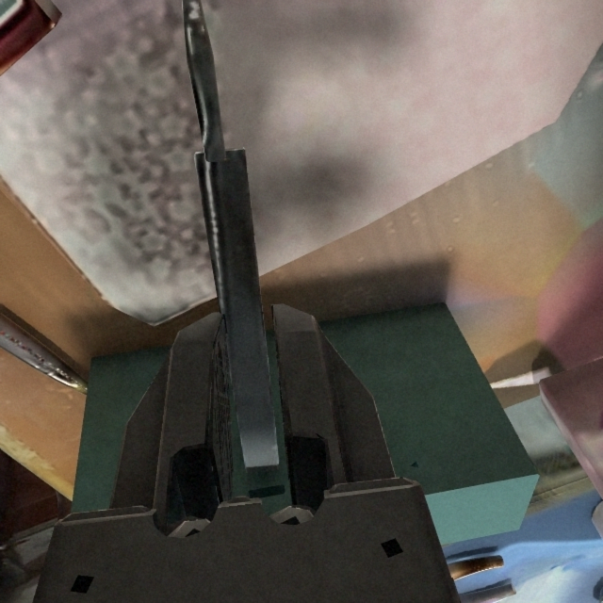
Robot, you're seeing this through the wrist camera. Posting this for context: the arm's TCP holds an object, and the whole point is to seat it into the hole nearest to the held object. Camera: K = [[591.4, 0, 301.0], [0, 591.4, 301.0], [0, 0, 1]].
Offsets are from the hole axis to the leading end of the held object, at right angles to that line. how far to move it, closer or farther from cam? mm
closer, 6.5 mm
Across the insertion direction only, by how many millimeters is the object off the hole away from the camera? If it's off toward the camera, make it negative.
+6.5 mm
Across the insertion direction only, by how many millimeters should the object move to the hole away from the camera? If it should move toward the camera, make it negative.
-6.5 mm
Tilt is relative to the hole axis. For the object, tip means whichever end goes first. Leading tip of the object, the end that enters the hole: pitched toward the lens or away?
Toward the lens
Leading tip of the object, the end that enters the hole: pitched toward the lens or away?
Toward the lens
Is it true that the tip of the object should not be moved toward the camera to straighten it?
Yes
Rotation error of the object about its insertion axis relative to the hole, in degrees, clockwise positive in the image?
+5
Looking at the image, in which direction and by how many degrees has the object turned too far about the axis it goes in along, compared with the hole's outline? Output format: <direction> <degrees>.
clockwise 5
